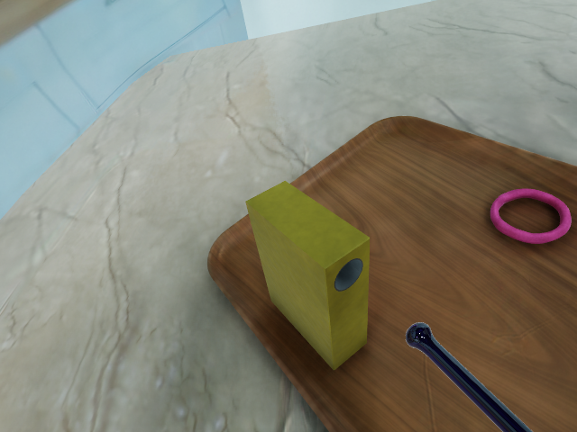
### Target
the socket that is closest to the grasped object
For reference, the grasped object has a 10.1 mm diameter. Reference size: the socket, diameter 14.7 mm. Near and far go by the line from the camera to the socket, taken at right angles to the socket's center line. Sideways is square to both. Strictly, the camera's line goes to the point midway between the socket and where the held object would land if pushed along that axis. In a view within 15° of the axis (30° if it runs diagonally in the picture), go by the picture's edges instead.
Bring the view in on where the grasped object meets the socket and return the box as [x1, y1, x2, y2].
[300, 182, 550, 432]
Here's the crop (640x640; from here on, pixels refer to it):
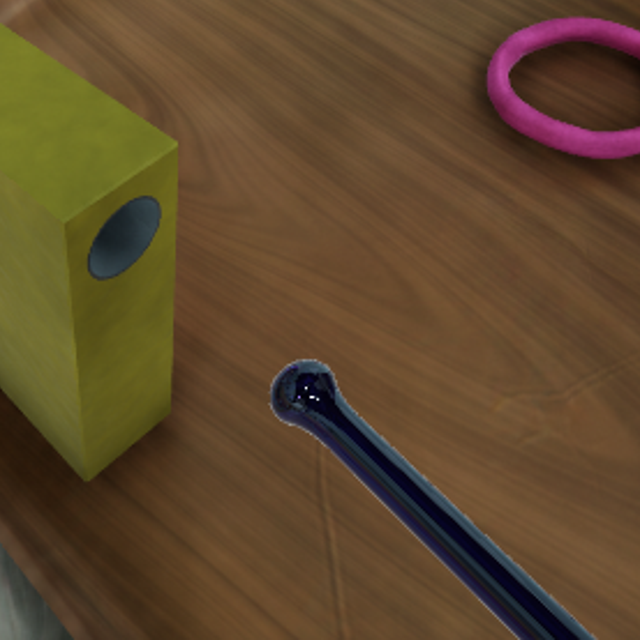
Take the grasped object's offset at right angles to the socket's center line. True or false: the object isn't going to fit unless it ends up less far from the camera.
True
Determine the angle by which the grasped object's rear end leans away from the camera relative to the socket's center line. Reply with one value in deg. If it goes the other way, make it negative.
-1
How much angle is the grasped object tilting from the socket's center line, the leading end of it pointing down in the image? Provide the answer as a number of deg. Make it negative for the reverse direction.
-5
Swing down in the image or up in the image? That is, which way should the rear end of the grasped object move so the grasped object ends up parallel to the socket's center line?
up
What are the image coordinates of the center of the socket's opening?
(125, 238)
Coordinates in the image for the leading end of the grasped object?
(282, 372)
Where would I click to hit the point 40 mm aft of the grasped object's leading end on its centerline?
(547, 629)
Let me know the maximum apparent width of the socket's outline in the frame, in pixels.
93 px
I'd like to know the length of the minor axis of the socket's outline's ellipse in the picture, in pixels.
45 px
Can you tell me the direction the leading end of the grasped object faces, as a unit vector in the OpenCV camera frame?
[-0.52, -0.52, 0.67]
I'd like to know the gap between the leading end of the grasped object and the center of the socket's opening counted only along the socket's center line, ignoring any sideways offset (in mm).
28 mm
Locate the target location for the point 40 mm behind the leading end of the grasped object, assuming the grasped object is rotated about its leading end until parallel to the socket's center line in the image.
(568, 606)
